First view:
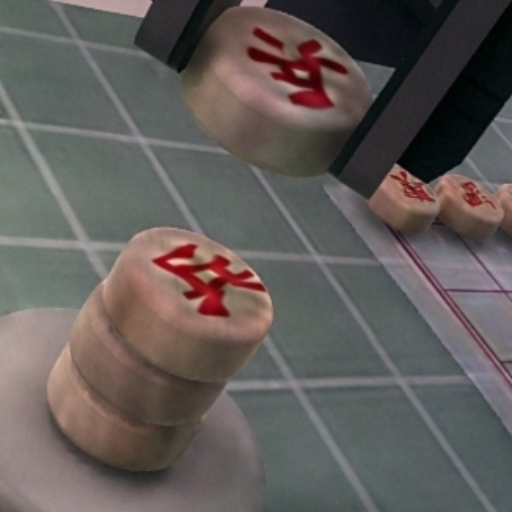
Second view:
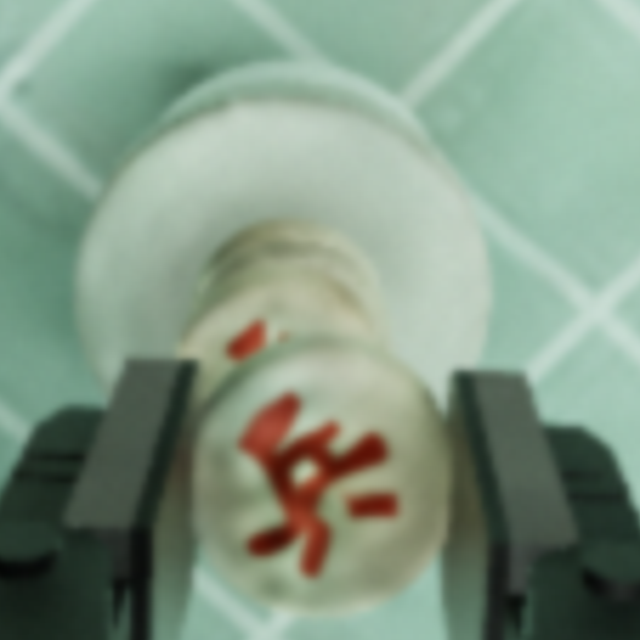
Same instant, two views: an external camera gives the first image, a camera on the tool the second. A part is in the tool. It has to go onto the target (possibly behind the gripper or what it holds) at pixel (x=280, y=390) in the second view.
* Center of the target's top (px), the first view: (203, 278)
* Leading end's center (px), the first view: (261, 117)
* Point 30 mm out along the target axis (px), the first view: (299, 123)
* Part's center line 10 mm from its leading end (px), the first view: (294, 62)
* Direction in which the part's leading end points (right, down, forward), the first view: [-0.46, 0.68, 0.57]
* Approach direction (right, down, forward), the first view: [-0.49, 0.75, 0.45]
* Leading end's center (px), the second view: (321, 458)
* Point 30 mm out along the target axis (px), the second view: (272, 505)
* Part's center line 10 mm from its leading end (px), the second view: (321, 488)
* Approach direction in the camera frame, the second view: [-0.03, -0.19, 0.98]
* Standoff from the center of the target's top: 30 mm
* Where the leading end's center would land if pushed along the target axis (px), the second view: (322, 350)
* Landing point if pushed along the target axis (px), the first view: (166, 276)

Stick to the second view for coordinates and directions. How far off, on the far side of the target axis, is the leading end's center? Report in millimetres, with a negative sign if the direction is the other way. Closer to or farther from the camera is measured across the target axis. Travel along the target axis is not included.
-5

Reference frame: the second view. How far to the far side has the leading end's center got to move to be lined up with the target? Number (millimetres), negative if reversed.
5

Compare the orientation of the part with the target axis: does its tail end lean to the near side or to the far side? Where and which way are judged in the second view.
Near side

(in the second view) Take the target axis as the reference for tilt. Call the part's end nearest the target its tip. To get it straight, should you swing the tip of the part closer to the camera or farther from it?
closer

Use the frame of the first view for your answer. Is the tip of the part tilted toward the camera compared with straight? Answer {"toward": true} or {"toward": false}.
{"toward": false}

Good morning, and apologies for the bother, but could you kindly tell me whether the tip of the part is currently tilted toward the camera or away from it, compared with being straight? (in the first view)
Away
